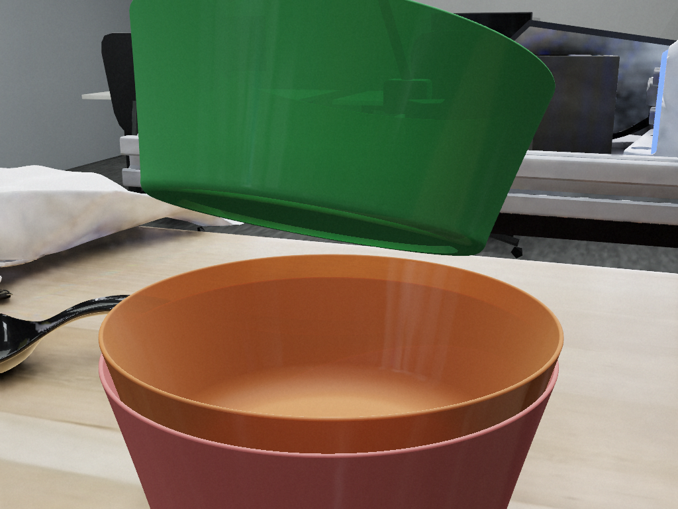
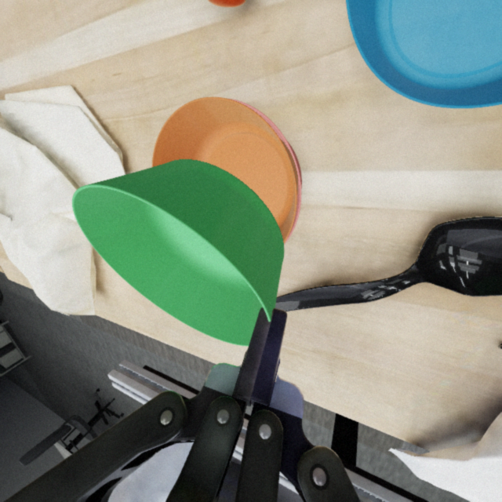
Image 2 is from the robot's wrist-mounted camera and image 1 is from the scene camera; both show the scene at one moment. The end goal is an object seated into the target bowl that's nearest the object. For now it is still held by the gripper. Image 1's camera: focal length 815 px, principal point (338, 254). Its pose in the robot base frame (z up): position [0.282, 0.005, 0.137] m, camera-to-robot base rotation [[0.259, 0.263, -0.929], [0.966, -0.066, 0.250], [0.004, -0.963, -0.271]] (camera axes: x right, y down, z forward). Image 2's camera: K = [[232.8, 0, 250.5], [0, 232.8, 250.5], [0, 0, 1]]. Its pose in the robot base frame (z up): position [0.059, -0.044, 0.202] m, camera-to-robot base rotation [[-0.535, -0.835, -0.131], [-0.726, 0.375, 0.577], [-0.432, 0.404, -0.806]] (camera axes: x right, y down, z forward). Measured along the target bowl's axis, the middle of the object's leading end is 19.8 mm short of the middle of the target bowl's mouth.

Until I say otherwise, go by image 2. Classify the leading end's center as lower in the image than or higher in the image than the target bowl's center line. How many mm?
Lower, 20.4 mm

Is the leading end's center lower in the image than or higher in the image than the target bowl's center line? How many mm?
Lower, 20.4 mm

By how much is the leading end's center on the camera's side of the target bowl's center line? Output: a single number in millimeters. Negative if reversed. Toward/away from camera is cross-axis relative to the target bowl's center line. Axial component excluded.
3.5

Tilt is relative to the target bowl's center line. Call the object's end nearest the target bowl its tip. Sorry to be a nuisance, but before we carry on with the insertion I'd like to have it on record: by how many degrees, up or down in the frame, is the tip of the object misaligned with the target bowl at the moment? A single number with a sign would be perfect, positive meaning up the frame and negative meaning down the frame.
+16°

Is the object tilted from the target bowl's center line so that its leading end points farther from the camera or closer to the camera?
Closer

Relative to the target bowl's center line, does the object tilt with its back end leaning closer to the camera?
No
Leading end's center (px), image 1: (311, 227)
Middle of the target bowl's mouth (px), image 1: (331, 317)
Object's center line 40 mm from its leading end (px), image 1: (337, 89)
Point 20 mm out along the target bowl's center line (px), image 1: (331, 244)
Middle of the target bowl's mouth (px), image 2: (215, 195)
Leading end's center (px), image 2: (216, 229)
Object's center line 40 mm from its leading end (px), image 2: (178, 273)
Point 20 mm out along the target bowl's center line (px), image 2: (198, 202)
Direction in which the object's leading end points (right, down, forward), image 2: [0.45, -0.68, 0.58]
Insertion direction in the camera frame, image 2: [0.43, -0.40, 0.81]
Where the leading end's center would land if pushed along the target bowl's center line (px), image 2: (231, 220)
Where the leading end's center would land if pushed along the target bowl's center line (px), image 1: (311, 293)
